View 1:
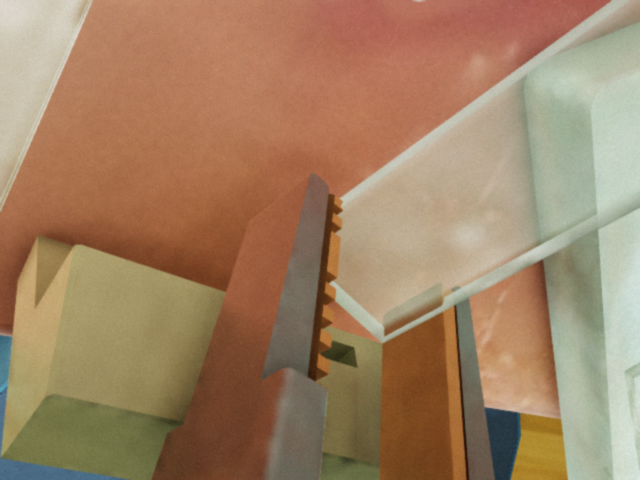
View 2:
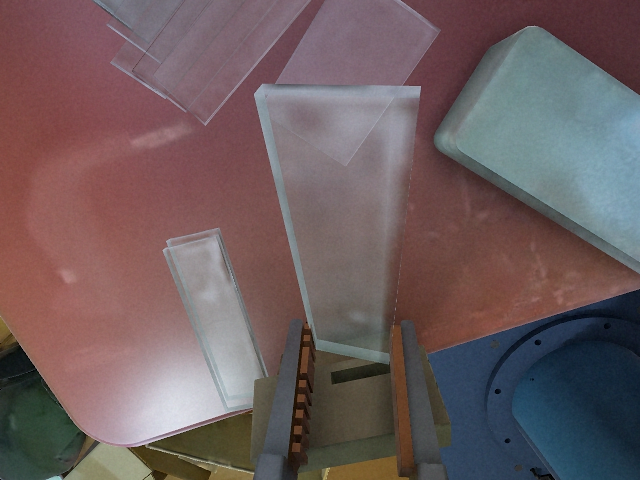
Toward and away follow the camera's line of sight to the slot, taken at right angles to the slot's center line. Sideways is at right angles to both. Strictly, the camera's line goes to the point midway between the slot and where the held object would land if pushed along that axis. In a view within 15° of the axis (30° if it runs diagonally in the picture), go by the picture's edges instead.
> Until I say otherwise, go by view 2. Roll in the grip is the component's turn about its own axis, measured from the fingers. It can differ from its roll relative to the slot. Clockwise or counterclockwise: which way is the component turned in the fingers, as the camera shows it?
clockwise
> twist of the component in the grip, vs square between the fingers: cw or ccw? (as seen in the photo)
cw
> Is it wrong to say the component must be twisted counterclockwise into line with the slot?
No
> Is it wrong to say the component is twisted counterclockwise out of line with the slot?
Yes
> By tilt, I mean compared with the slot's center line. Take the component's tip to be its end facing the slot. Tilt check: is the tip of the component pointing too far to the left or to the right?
left
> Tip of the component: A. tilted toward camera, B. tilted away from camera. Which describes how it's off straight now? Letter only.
B
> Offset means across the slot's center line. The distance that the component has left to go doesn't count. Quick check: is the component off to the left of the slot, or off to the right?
It's off to the left.
